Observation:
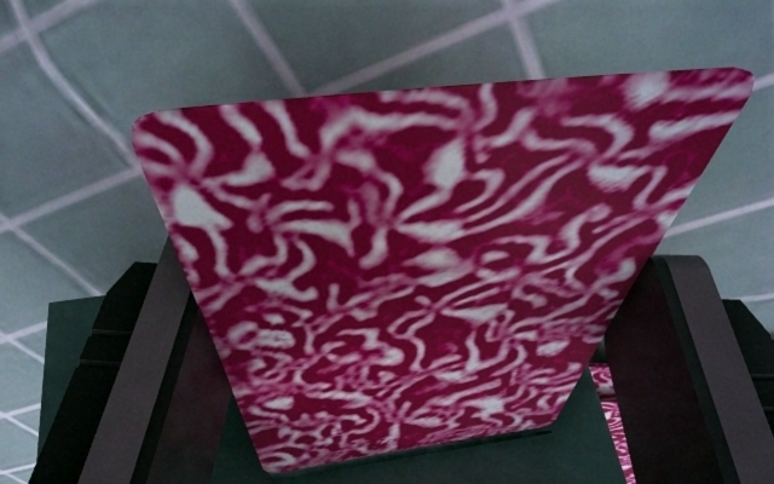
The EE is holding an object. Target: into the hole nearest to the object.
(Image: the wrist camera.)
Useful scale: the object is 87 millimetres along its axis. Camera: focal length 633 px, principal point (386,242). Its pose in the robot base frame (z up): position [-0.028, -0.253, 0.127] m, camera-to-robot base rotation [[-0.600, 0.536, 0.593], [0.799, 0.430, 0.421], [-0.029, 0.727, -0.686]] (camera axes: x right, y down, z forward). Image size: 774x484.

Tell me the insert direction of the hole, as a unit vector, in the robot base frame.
[0.81, 0.53, -0.26]

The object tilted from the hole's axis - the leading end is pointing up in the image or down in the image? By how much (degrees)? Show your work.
Leading end at (412,448)
50 mm back along its center line: (430,312)
If it were straight, that would be at (448,376)
The difference has a component of 65.8 px up in the image
At about 7.52 px/mm, that's 65.8 / 7.52 = 8.8 mm
Its rear end leans asin(8.8 / 50) = 10° that way, so its leading end points down in the image
Answer: down, 10 degrees

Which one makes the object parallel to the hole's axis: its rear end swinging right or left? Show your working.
Leading end at (412,448)
50 mm back along its center line: (430,312)
If it were straight, that would be at (448,376)
The difference has a component of 15.1 px left
At about 7.8 px/mm, that's 15.1 / 7.8 = 1.9 mm
Its rear end leans asin(1.9 / 50) = 2° that way, so its leading end points right
Answer: right

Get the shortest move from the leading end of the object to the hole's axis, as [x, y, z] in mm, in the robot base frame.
[-0.3, 0.3, -0.1]

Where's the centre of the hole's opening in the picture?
(413,451)

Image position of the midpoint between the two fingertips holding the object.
(431,288)

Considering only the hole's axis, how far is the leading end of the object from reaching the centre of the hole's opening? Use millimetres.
Can't tell exactly when looking along the axis: roughly 0 to 9 mm. A look from the side would settle it.

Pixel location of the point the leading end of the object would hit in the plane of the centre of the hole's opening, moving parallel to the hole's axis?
(411,452)
